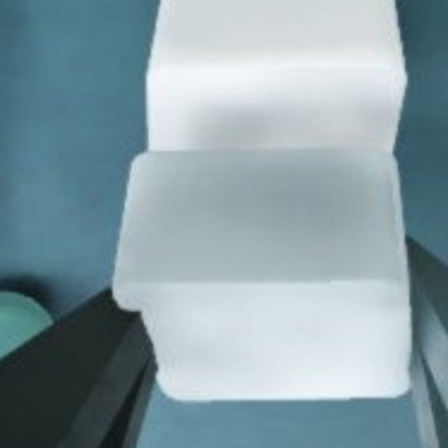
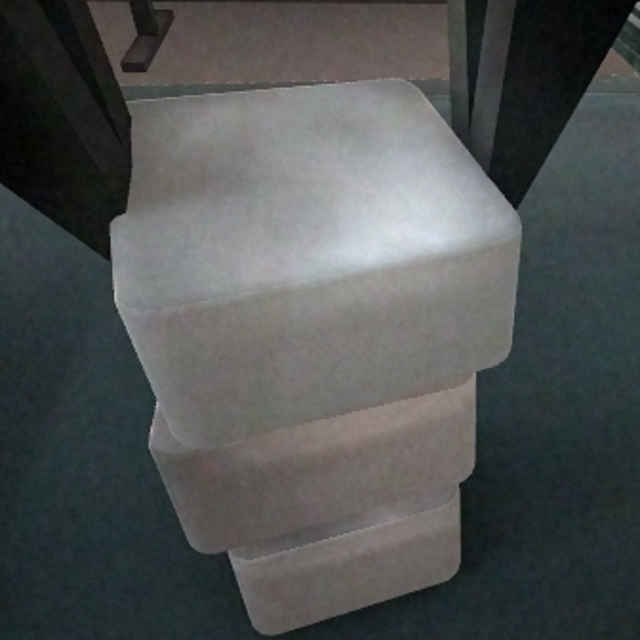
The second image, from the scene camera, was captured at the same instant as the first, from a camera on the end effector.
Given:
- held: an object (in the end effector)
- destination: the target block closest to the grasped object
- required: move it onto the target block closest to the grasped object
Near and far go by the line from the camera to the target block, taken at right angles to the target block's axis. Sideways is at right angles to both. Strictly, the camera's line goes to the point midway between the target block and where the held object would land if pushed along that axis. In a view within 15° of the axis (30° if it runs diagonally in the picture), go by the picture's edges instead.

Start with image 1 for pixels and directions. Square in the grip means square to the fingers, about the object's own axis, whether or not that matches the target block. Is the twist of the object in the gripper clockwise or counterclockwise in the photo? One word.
counterclockwise
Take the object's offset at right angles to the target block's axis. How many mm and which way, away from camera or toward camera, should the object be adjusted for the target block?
5.4 mm toward the camera.
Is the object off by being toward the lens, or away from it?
Away from the lens, 5.4 mm.
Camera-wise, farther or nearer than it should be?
Farther
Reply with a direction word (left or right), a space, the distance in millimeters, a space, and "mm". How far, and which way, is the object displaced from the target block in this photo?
right 1.7 mm
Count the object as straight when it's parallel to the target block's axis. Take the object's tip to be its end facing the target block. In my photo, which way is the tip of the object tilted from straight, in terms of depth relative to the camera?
Toward the camera
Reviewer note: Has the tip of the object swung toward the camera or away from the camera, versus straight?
The tip has swung 6° toward the camera.
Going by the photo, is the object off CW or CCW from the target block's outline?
It's off 6° CCW.
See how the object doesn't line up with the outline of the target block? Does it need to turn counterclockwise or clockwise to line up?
clockwise
